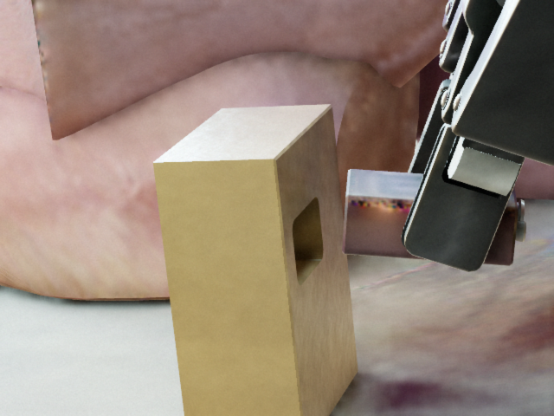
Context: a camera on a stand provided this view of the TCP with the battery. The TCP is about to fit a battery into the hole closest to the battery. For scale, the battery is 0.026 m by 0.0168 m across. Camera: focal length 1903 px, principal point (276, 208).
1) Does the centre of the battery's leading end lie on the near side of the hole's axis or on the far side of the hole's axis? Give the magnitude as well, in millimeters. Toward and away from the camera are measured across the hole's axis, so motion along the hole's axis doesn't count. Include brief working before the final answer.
Leading end at (345, 210), hole at (308, 240)
Gap along the axis ≈ 9.1 mm
Pushed straight in, it lands at (312, 211)
Its miss has a component of 4.6 px to the far side
Scale that way ≈ 1.02 px/mm
Offset = 4.6 / 1.02 = 4.5 mm
Final answer: 4.5 mm to the far side

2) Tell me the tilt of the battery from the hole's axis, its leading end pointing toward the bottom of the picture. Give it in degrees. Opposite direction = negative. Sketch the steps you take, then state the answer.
Leading end at (345, 210)
30 mm back along its center line: (456, 218)
If it were straight, that would be at (454, 208)
The difference has a component of 10.2 px toward the bottom of the picture
At about 3.77 px/mm, that's 10.2 / 3.77 = 2.7 mm
Its rear end leans asin(2.7 / 30) = 5° that way, so its leading end points toward the top of the picture
Final answer: -5

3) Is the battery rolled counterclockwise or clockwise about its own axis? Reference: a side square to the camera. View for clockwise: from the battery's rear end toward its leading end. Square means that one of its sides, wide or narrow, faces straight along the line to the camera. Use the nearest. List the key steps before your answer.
Across its leading end, its midline runs from (343, 240) to (347, 181)
Square to the camera, that would run from (342, 242) to (347, 179)
So it's rolled about 20° counterclockwise
Final answer: counterclockwise

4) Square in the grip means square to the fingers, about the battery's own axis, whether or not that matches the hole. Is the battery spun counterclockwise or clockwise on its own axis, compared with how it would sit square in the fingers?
clockwise

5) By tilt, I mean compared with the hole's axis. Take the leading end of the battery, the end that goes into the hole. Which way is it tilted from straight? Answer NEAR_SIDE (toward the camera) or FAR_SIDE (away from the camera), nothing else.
NEAR_SIDE

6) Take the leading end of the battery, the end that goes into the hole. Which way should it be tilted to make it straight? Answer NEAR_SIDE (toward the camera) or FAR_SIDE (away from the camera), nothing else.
FAR_SIDE
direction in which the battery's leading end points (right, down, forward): [-1.00, -0.07, 0.04]
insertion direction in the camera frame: [-0.96, 0.02, 0.29]
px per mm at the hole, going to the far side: 1.0
